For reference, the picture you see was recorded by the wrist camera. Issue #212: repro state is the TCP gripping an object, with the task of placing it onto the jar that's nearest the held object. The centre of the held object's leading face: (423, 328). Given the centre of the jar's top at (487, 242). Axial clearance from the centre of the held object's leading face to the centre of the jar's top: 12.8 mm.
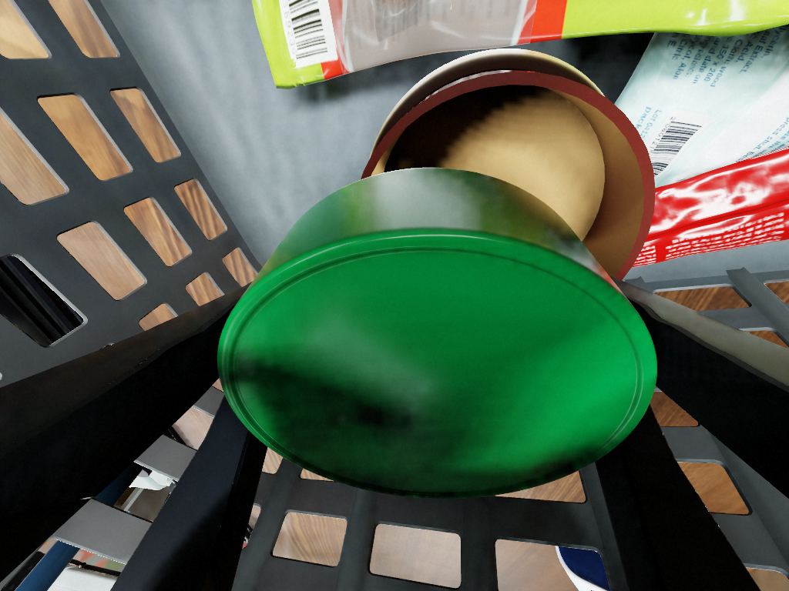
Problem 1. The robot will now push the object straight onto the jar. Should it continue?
Not yet. Tilt the object's rear end 6° left, pivoting on its leading end. Shift the object 13 mm right and 14 mm to the near side. Then slide it straight on.
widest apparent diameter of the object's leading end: 323 px
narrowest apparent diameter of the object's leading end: 246 px
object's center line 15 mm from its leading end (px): (422, 386)
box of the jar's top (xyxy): [353, 70, 653, 342]
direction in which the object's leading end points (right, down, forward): [0.07, -0.60, 0.79]
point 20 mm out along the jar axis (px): (494, 298)
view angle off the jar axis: 27°
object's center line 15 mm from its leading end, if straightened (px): (413, 385)
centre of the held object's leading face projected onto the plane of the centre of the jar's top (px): (428, 293)
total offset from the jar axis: 19 mm
